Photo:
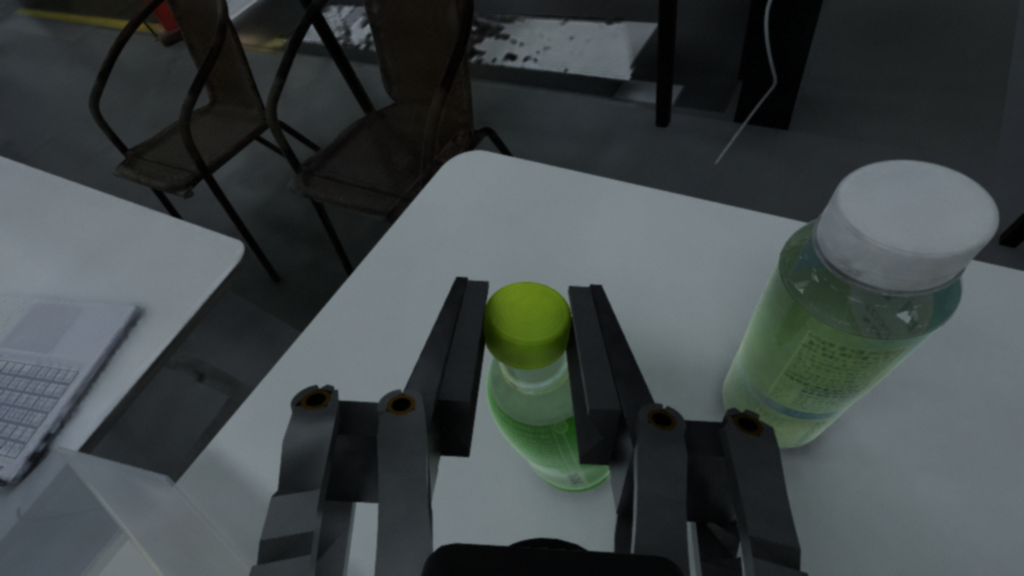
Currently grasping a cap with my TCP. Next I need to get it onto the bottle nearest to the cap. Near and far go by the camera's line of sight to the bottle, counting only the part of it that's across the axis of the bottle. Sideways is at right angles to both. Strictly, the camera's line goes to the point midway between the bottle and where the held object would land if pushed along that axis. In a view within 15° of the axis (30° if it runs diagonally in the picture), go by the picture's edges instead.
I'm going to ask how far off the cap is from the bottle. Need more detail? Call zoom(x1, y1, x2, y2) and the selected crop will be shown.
zoom(460, 280, 620, 440)
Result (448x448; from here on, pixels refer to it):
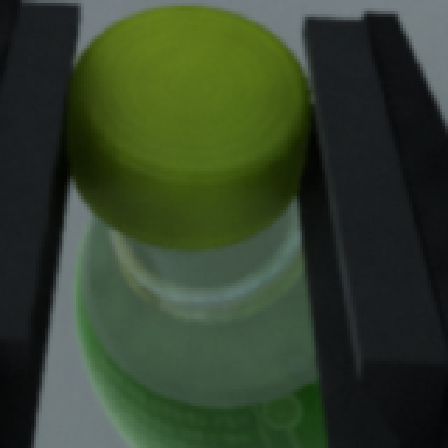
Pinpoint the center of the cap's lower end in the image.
(185, 152)
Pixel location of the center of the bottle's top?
(191, 171)
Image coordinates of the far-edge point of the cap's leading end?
(145, 69)
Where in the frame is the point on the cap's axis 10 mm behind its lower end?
(189, 100)
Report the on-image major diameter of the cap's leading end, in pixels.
237
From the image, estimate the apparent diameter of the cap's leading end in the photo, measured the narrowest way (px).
184
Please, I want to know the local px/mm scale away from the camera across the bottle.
6.3
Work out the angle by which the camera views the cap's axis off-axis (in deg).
39
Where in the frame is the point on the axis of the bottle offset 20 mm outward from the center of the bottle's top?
(159, 101)
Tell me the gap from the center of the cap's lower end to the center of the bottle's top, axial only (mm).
14.3
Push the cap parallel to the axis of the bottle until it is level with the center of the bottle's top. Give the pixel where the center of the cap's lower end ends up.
(206, 199)
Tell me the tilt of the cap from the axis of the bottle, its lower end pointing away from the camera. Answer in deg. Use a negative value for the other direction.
-6
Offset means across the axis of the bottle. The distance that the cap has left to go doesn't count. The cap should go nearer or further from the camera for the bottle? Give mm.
Further, 5.0 mm.
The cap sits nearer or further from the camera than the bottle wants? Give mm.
Nearer, 5.0 mm.
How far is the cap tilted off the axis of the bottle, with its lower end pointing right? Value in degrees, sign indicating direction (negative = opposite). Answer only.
-18
